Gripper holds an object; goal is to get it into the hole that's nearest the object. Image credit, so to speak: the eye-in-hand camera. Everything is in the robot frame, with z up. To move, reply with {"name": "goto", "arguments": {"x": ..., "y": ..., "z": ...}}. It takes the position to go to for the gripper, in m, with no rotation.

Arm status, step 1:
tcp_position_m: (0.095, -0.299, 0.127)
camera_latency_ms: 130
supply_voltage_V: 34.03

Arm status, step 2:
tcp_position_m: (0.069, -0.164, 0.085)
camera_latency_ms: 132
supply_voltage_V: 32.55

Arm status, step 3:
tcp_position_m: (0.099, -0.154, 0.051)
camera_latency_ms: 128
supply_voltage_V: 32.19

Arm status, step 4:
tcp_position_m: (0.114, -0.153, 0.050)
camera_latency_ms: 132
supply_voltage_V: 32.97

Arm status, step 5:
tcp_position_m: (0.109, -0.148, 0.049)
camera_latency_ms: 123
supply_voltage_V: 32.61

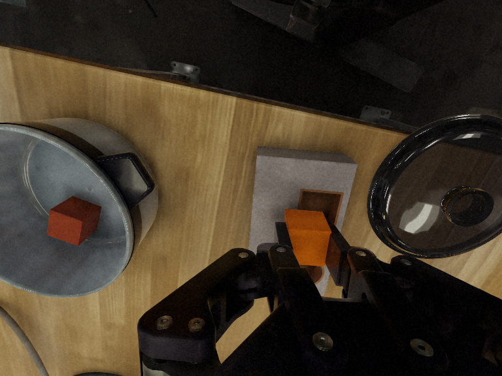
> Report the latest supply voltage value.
32.61 V
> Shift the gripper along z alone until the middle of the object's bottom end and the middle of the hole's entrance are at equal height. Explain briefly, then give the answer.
Now at (0.109, -0.148, 0.049)
Move by (0.000, 0.000, -0.010)
x: 0.109 + 0.000 = 0.109
y: -0.148 + 0.000 = -0.148
z: 0.049 - 0.010 = 0.039
Answer: {"name": "goto", "arguments": {"x": 0.109, "y": -0.148, "z": 0.039}}
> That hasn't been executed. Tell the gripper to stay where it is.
{"name": "goto", "arguments": {"x": 0.109, "y": -0.148, "z": 0.049}}
